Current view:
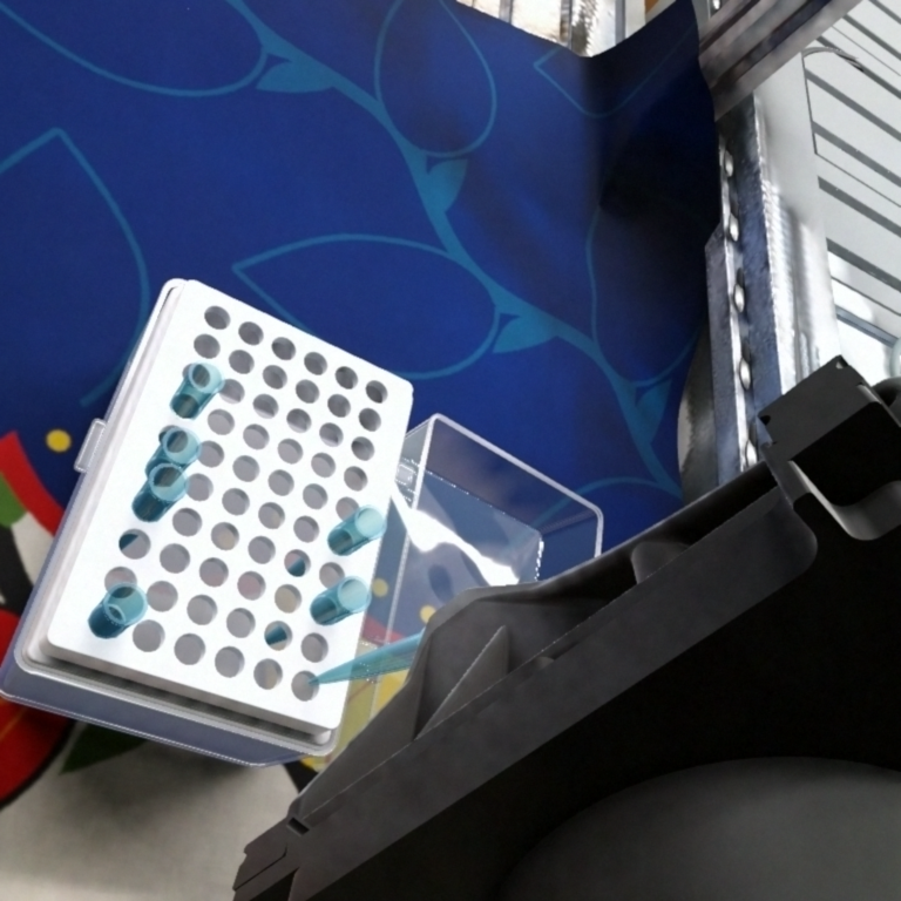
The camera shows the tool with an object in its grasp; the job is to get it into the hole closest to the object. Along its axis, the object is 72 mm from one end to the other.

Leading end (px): (310, 682)
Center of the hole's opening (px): (305, 686)
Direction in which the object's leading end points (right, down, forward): [-0.62, 0.33, 0.71]
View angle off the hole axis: 25 deg
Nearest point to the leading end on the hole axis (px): (309, 684)
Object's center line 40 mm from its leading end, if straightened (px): (380, 651)
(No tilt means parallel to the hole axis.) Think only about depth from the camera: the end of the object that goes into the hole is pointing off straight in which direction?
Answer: Toward the camera
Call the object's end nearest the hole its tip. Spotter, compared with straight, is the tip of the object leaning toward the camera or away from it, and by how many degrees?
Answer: Toward the camera, 7°
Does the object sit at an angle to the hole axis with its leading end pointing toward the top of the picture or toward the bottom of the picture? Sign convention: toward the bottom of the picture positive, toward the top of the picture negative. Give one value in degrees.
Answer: -4
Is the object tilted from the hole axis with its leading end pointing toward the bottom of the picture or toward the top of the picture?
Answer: Up
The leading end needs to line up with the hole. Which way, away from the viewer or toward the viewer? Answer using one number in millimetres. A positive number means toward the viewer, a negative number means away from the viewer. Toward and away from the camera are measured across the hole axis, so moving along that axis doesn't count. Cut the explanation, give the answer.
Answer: 0
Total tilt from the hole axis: 8 deg
